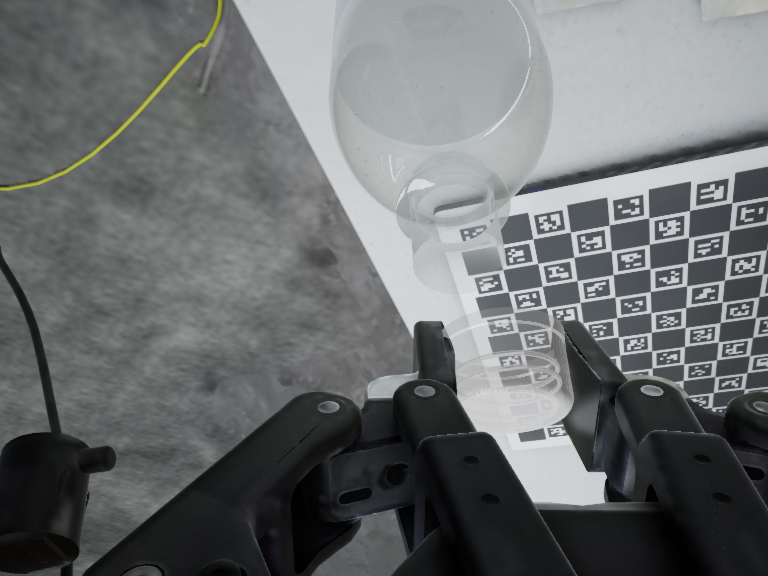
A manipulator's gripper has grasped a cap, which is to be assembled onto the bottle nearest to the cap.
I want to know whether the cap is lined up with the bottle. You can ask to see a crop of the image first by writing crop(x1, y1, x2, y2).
crop(260, 100, 600, 440)
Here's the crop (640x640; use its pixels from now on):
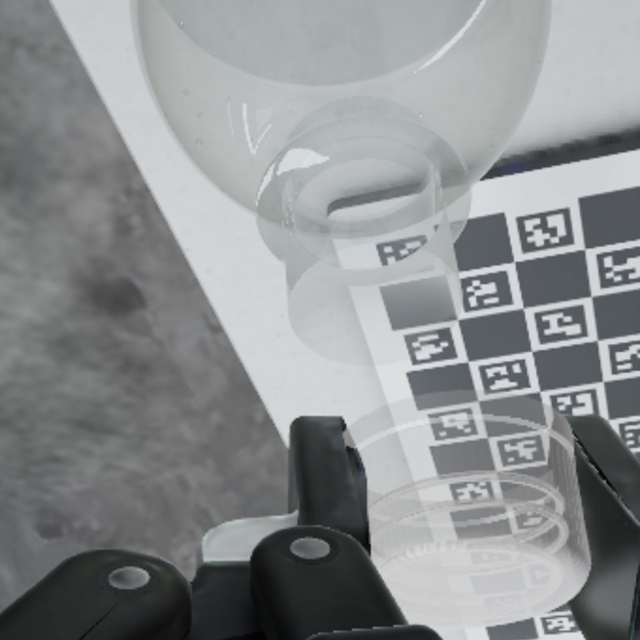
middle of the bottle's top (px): (363, 215)
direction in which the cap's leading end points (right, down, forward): [0.00, -0.85, 0.53]
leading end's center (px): (452, 449)
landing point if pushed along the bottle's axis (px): (423, 270)
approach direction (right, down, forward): [-0.01, -0.73, 0.68]
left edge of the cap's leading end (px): (335, 460)
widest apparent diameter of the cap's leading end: 238 px
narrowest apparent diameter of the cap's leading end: 109 px
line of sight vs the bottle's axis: 41 degrees

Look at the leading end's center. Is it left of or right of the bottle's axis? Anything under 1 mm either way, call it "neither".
right

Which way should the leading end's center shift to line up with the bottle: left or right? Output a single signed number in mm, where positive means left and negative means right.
7
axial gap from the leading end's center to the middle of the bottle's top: 34 mm

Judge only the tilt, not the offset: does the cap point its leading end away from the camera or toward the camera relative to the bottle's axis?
toward

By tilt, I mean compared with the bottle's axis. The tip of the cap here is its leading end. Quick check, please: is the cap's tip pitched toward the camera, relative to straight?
Yes

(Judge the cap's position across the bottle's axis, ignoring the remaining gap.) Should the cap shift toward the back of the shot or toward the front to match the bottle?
Toward the front

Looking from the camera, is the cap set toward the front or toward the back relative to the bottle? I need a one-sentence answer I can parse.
It is set toward the back.
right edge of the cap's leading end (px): (572, 438)
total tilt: 11 degrees
